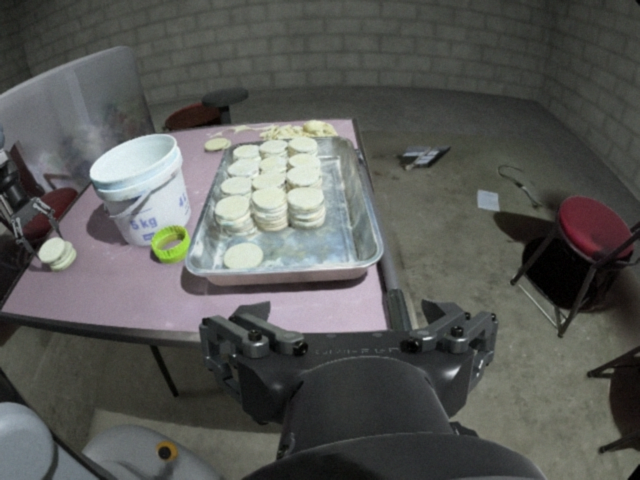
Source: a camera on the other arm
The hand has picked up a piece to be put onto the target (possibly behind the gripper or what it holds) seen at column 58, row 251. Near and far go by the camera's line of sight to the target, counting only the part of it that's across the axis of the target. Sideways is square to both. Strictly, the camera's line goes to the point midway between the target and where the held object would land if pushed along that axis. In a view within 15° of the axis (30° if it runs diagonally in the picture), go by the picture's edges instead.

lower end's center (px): (52, 251)
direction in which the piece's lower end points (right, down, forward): [-0.08, 0.67, 0.74]
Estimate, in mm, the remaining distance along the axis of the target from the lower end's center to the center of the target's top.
Can't tell exactly at this size: roughly 0 to 27 mm. A closer look would help.
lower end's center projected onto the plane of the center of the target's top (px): (54, 253)
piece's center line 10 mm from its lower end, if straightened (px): (50, 248)
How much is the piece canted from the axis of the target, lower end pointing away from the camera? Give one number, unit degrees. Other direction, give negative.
8.6
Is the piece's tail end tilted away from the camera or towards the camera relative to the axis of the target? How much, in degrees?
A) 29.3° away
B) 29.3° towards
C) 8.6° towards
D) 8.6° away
C
